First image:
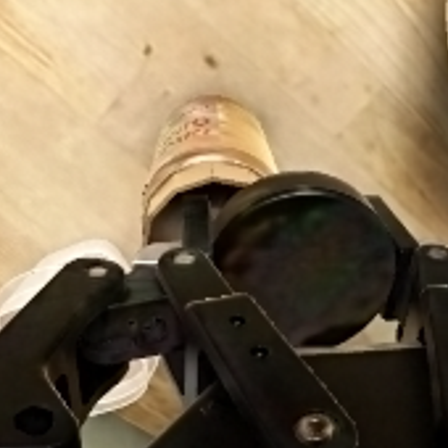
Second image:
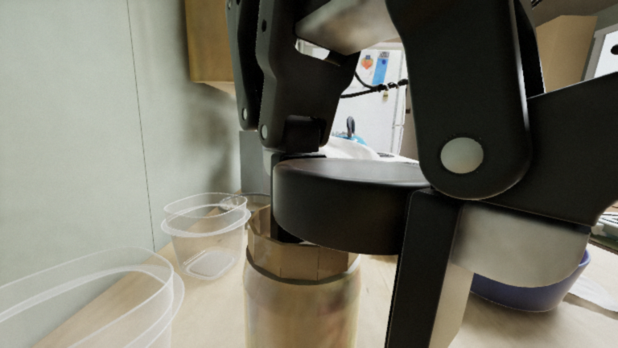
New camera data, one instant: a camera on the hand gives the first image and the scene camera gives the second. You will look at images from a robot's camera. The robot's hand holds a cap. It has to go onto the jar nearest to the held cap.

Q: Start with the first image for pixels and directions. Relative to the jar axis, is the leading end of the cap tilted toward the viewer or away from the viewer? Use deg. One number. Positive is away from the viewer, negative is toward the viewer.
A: 0
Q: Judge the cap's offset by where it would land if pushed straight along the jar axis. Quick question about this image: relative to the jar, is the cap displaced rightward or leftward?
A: It's displaced rightward.
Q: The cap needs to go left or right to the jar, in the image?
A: Left
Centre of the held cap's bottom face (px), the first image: (295, 253)
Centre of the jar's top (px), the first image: (217, 246)
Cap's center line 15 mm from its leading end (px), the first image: (304, 282)
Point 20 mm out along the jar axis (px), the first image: (220, 284)
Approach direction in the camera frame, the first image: [-0.01, -0.29, 0.96]
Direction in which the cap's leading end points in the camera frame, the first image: [0.00, -0.29, 0.96]
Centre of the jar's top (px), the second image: (305, 217)
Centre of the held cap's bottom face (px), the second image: (352, 213)
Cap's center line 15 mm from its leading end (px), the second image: (355, 165)
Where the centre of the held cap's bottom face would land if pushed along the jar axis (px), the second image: (350, 237)
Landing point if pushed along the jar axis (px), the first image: (290, 239)
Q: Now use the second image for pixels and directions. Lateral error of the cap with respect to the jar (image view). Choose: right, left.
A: Right
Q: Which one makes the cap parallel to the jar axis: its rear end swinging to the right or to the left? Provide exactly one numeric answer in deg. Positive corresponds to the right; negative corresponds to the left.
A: +1
